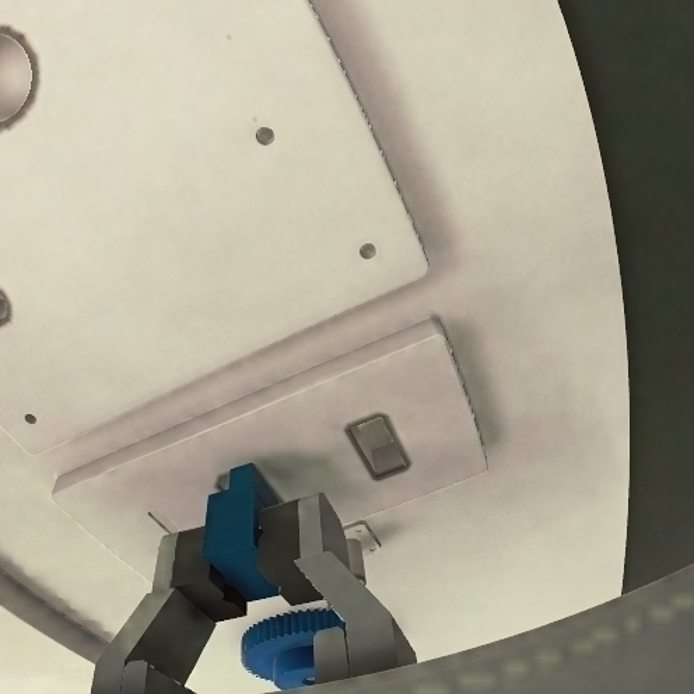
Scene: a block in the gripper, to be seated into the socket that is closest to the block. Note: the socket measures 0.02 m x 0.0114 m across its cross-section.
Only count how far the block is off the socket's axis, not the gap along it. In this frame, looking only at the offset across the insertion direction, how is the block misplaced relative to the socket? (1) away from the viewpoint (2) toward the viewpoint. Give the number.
2
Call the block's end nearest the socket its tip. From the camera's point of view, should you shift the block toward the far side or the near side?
The far side
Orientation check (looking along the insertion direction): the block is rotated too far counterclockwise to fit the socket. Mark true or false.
False
